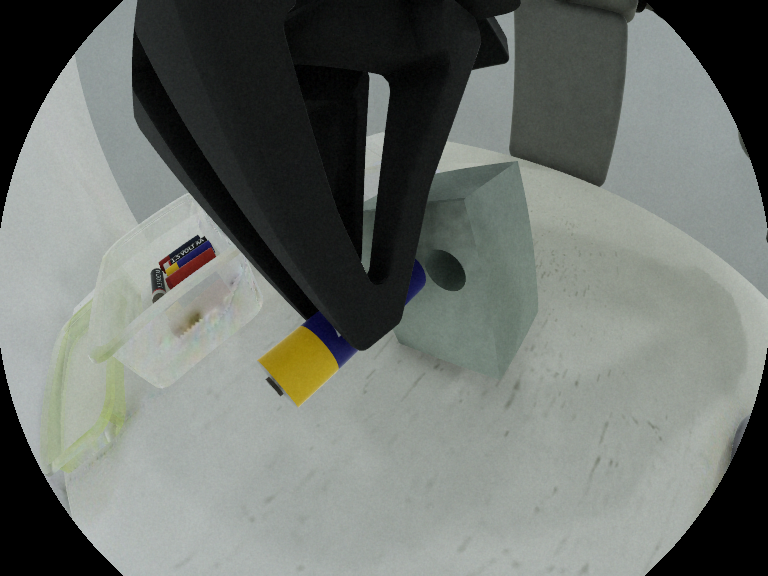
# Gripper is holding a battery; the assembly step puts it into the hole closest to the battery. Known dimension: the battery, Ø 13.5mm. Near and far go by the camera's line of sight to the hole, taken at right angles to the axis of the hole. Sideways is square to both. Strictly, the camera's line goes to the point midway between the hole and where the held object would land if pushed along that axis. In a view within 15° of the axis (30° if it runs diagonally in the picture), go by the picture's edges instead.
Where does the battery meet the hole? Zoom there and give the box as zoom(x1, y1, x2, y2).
zoom(250, 140, 510, 400)
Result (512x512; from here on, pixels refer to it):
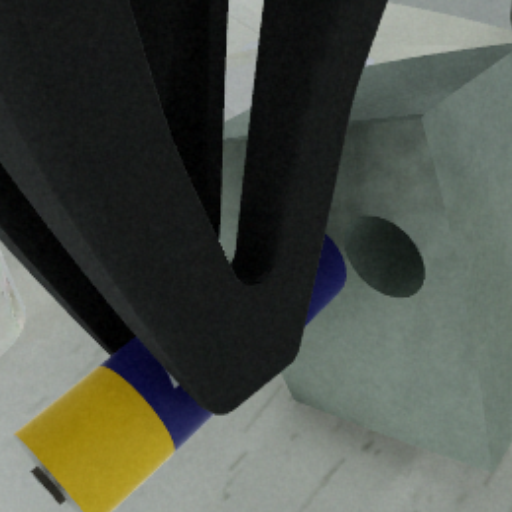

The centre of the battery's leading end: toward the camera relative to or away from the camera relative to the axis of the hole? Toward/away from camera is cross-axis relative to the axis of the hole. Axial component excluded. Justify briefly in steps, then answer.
Leading end at [309, 259], hole at [382, 258]
Gap along the axis ≈ 6.9 mm
Pushed straight in, it lands at [336, 236]
Its miss has a component of 19.6 px away from the camera
Scale that way ≈ 4.11 px/mm
Offset = 19.6 / 4.11 = 4.8 mm
Answer: Away

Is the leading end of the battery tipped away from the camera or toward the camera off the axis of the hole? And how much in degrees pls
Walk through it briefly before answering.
If it were straight, the battery would be seen about 55° from end-on
It's seen about 49° from end-on
Its back end leans 55 - 49 = 6° toward the camera, so its leading end points away from the camera
Answer: Away, 6 degrees

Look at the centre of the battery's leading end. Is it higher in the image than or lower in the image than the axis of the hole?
Higher
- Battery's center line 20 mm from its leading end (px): [221, 335]
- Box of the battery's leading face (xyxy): [274, 219, 347, 296]
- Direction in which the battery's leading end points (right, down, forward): [0.62, -0.53, 0.57]
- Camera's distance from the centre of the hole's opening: 8.1 cm
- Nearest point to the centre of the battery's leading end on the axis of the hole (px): [357, 283]
